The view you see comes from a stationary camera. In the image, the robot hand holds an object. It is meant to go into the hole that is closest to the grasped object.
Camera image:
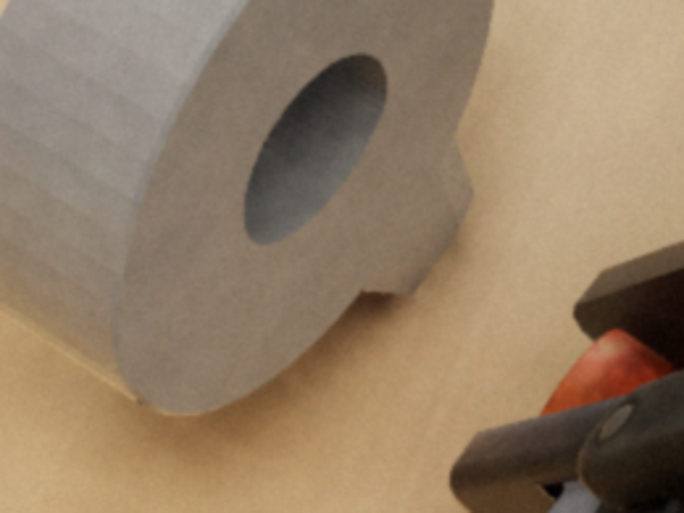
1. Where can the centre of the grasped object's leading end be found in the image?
(567, 401)
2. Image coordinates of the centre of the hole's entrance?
(317, 147)
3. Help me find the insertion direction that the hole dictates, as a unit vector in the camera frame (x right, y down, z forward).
[-0.75, -0.44, 0.50]
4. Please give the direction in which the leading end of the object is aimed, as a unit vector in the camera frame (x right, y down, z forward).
[-0.77, -0.50, 0.39]
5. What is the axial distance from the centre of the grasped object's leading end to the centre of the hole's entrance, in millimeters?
33 mm
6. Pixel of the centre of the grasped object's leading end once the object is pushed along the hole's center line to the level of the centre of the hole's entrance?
(306, 246)
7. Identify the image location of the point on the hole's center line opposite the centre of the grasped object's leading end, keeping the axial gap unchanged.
(586, 302)
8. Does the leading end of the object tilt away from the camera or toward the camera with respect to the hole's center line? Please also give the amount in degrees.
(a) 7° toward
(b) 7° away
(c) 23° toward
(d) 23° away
a
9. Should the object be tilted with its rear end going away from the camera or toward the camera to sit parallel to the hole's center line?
Toward
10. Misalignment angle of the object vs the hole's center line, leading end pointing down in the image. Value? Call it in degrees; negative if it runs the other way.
-2
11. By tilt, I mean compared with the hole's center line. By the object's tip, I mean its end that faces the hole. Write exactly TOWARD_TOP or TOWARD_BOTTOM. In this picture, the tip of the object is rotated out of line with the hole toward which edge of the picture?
TOWARD_TOP
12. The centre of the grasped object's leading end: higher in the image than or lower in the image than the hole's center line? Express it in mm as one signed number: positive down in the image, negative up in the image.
10
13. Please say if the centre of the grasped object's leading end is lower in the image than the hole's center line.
Yes
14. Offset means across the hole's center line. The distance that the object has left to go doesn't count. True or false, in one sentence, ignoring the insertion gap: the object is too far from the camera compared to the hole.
True, it is too far from the camera.
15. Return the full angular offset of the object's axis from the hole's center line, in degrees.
8°
